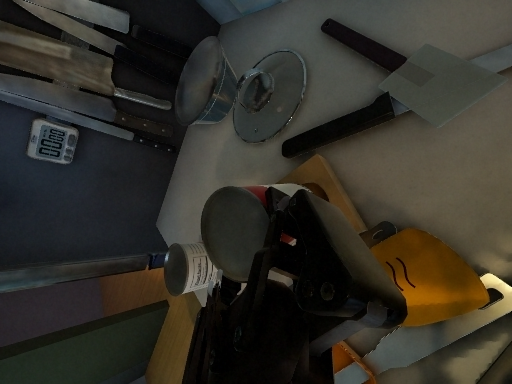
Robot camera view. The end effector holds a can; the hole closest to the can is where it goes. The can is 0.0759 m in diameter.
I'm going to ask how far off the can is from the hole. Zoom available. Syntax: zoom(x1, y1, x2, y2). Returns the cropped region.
zoom(170, 120, 370, 320)
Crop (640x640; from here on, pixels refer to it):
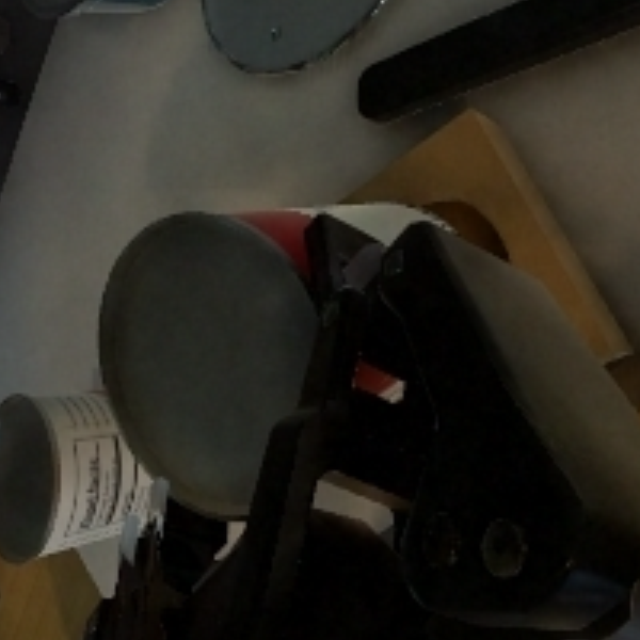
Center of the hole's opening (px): (418, 284)
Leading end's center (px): (387, 296)
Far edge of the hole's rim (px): (342, 277)
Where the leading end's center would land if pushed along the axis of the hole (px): (405, 297)
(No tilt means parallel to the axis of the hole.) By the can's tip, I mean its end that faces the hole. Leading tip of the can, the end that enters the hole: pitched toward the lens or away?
Away
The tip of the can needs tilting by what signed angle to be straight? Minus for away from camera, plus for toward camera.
+8°
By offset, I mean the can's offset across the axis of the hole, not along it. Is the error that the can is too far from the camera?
Yes
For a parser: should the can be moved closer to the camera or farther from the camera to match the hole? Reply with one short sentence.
It should be moved closer to the camera.
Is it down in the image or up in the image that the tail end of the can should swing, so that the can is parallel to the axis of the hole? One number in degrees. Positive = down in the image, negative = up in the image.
-11
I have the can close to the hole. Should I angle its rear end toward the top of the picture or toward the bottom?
Top
